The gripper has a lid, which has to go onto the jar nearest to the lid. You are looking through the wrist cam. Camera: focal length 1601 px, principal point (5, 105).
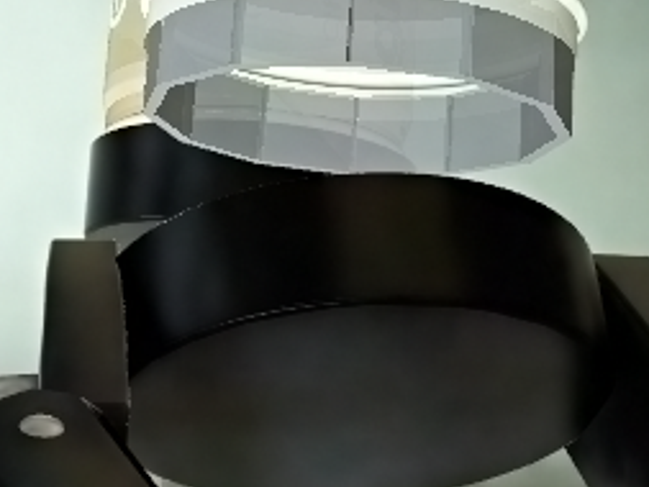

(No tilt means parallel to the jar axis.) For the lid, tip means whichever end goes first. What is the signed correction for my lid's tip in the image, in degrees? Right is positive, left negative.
10°
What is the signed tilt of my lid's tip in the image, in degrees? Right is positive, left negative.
-10°
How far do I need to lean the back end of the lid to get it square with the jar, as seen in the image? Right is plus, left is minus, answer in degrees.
-10°
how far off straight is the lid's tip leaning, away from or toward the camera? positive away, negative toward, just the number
+18°
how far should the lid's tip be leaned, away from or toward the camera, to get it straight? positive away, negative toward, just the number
-18°
